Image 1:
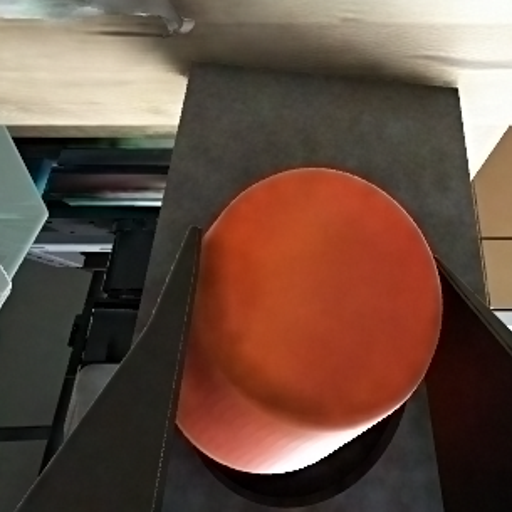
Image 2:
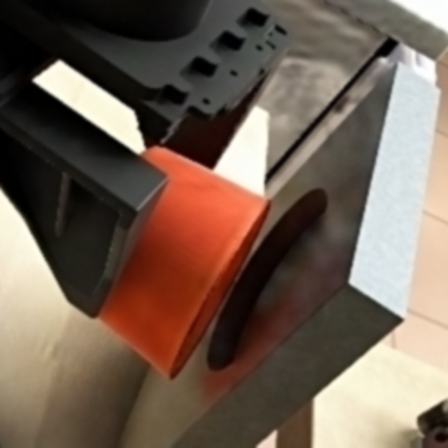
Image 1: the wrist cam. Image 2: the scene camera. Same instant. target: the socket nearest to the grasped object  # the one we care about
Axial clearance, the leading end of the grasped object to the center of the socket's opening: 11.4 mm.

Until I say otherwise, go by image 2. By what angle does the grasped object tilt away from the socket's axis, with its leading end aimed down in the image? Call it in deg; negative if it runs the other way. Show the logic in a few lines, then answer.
Leading end at (223, 289)
30 mm back along its center line: (151, 248)
If it were straight, that would be at (153, 245)
The difference has a component of 4.4 px down in the image
At about 2.82 px/mm, that's 4.4 / 2.82 = 1.6 mm
Its tail end leans asin(1.6 / 30) = 3° that way, so its leading end points up in the image
Answer: -3
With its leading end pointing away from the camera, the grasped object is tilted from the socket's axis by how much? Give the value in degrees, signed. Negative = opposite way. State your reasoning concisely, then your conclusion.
If it were straight, the grasped object would be seen about 78° from end-on
It's seen about 94° from end-on
Its tail end leans 94 - 78 = 16° away from the camera, so its leading end points toward the camera
Answer: -16
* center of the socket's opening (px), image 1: (300, 354)
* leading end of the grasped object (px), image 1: (278, 323)
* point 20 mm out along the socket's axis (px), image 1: (306, 354)
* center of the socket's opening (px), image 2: (266, 276)
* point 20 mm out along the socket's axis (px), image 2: (221, 248)
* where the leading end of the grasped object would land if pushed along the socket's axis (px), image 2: (248, 305)
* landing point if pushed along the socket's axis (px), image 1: (276, 325)
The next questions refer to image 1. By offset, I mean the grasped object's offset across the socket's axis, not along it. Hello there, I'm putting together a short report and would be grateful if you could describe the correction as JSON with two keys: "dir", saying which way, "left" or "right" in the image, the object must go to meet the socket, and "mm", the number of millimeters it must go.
{"dir": "right", "mm": 8.6}
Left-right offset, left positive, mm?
8.6 mm
